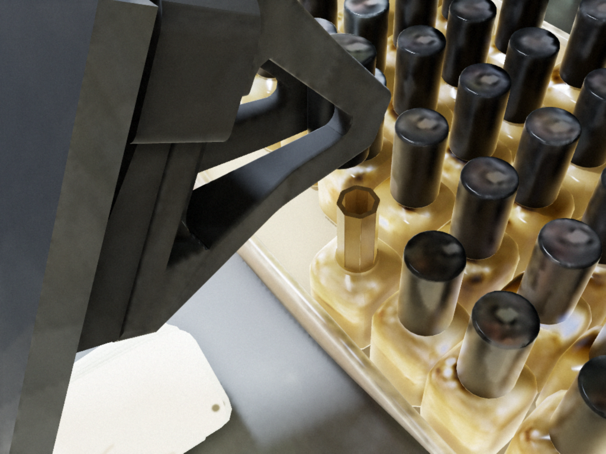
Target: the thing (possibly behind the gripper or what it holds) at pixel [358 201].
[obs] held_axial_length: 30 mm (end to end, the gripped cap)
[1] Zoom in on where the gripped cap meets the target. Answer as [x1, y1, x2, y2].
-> [290, 120, 420, 250]
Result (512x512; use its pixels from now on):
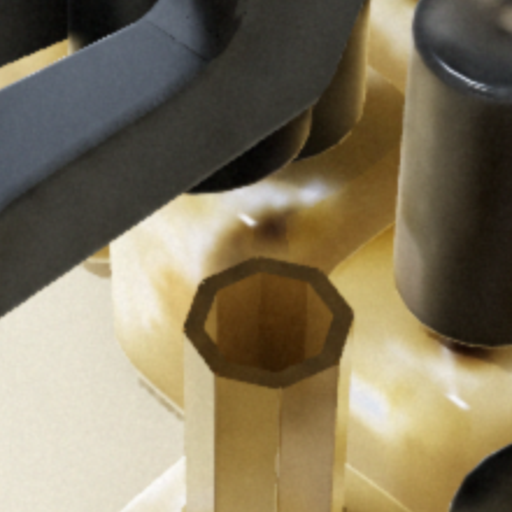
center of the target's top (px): [268, 321]
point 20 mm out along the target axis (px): [272, 122]
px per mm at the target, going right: 14.5
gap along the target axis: 16 mm
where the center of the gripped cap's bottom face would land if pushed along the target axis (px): [191, 285]

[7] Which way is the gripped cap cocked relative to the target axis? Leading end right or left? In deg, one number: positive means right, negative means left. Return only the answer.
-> -2

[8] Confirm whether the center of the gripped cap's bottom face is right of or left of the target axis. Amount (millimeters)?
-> left, 5 mm

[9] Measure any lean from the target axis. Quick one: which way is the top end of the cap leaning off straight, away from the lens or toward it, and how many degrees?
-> Away from the lens, 9°

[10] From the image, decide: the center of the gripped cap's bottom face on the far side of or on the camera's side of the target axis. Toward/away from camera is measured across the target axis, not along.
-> far side

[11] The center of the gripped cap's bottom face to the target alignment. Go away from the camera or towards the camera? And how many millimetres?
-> towards, 3 mm
